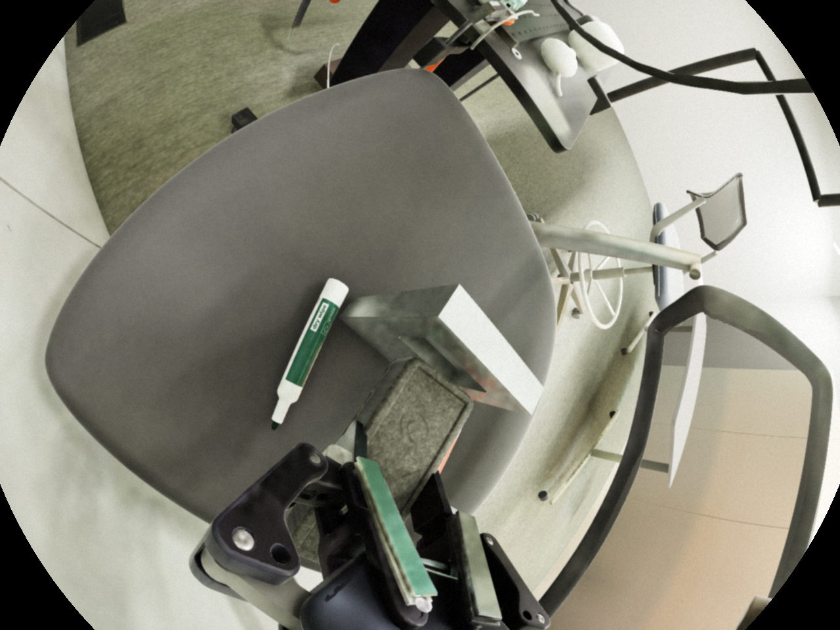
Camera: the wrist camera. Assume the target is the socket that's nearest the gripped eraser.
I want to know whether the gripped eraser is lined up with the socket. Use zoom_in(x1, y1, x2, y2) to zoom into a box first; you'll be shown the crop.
zoom_in(320, 270, 510, 460)
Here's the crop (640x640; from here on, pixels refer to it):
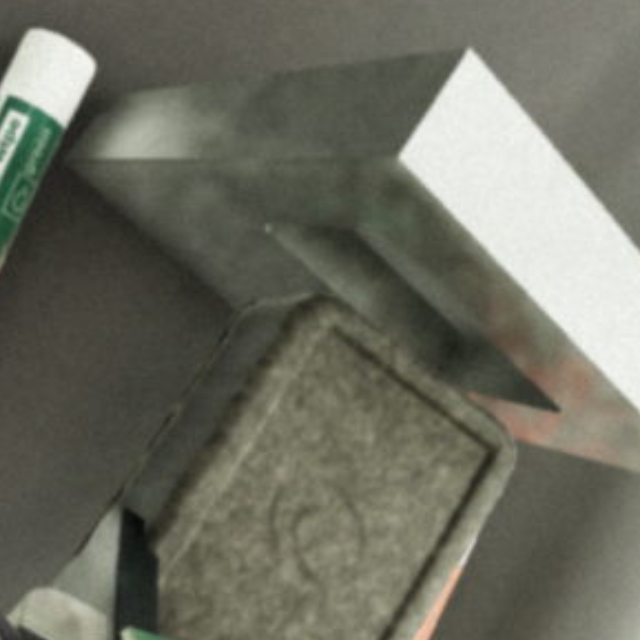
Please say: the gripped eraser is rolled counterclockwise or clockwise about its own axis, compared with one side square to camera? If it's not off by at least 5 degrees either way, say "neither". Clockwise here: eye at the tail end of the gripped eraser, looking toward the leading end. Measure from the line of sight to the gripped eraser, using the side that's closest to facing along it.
clockwise
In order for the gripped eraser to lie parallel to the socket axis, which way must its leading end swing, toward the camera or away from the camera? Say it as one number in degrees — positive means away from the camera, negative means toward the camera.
-2
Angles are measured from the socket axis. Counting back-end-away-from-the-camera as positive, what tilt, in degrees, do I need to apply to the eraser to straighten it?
2 degrees
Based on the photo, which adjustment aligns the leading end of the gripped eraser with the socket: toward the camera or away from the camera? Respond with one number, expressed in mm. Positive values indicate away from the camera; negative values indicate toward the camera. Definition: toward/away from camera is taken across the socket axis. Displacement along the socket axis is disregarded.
-1.5
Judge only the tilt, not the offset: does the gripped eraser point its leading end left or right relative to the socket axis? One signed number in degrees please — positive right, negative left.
-1
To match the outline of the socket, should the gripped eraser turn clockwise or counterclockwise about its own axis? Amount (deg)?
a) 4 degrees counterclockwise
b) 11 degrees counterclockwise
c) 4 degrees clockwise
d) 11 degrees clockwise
d
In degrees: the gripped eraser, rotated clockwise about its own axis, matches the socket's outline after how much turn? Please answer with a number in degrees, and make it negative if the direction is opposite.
11
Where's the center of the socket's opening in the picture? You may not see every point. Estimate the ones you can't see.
(413, 320)
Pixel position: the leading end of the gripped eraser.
(387, 361)
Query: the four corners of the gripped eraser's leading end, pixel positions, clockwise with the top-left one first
(258, 291), (334, 284), (524, 431), (429, 421)
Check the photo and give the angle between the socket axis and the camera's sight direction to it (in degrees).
74 degrees
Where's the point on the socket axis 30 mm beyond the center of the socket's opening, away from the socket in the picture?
(324, 462)
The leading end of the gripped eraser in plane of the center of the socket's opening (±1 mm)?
no
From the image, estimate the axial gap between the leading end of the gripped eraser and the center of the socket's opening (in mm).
8.5 mm
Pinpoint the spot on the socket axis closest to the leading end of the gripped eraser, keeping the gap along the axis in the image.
(389, 359)
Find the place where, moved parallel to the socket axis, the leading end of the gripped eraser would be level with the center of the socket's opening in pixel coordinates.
(411, 322)
